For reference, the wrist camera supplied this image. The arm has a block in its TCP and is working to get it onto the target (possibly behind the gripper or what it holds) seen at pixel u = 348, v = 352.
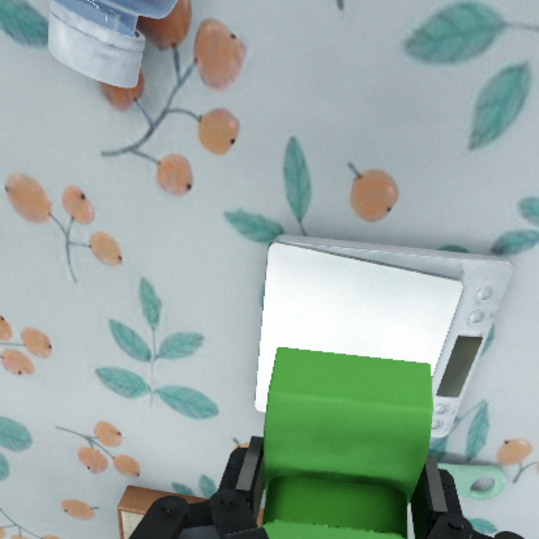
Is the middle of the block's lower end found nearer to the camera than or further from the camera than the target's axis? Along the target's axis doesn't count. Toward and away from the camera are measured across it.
nearer

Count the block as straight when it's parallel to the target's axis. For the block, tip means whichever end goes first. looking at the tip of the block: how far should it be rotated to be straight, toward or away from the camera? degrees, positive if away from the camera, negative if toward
+12°

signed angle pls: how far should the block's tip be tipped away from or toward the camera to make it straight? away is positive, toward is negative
+12°

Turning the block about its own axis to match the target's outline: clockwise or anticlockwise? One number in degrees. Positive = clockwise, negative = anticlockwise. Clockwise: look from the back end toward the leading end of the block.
4
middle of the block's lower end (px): [345, 406]
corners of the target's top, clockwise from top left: [267, 240], [469, 276], [411, 438], [252, 412]
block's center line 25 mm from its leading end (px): [342, 450]
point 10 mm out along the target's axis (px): [348, 361]
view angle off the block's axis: 48 degrees
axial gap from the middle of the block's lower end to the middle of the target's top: 0.0572 m
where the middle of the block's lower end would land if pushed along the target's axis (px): [348, 344]
